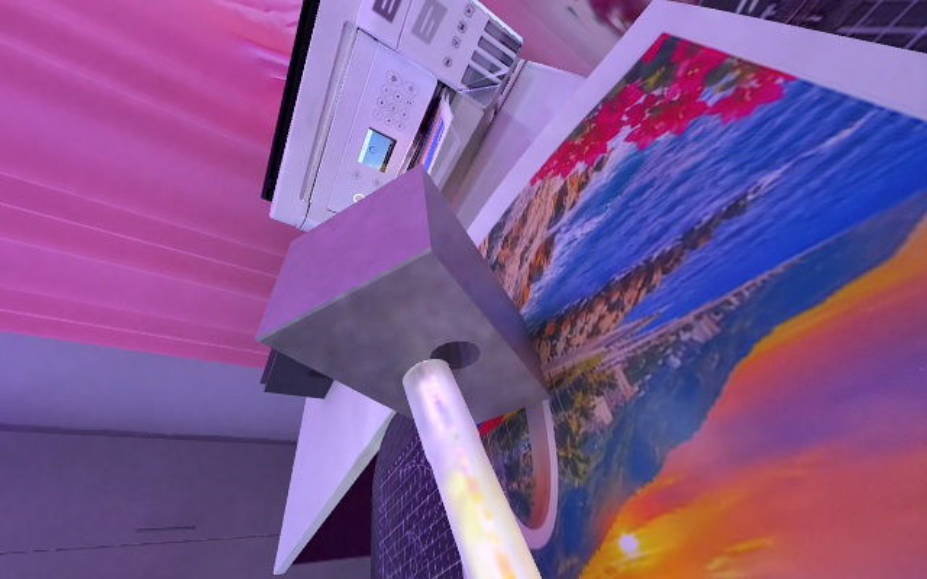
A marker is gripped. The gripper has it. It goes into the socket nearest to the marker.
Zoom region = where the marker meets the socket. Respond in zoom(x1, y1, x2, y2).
zoom(310, 279, 610, 579)
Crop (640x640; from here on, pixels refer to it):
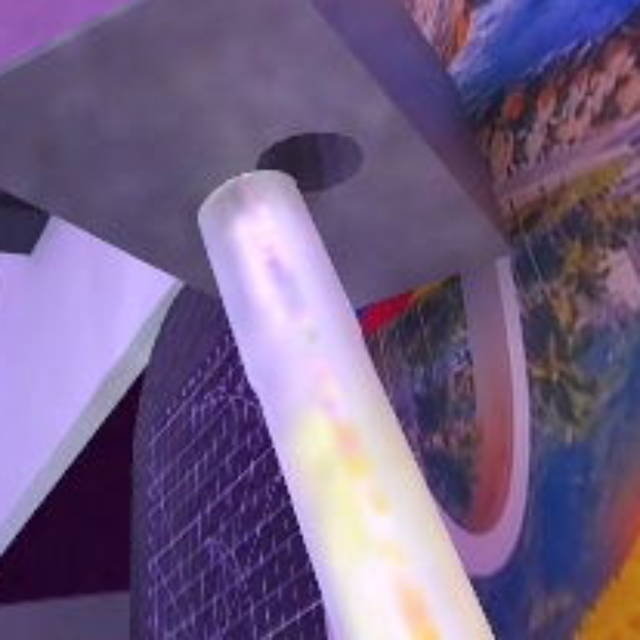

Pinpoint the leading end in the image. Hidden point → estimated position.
(245, 197)

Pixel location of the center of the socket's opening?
(310, 164)

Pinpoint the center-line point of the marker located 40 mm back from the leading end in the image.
(372, 533)

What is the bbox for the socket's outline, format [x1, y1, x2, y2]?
[256, 132, 363, 193]

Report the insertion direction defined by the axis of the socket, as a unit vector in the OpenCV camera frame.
[-0.14, -0.71, 0.69]

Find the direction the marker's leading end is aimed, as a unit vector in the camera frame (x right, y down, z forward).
[-0.39, -0.64, 0.67]

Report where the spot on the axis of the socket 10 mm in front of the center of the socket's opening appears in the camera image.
(320, 232)

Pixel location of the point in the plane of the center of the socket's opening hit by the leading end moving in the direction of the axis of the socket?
(244, 183)

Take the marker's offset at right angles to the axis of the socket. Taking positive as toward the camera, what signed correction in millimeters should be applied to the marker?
+2.8 mm

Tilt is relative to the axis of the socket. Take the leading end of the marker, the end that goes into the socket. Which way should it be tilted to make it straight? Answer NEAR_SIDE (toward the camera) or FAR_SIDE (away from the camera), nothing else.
NEAR_SIDE

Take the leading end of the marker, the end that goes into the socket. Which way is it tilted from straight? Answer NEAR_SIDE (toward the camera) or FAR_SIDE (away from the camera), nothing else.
FAR_SIDE

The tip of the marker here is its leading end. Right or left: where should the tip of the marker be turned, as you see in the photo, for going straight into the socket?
right

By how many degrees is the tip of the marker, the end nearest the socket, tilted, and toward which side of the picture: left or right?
15° to the left

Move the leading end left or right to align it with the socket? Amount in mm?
right, 9.2 mm

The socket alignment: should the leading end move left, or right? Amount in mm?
right, 9.2 mm
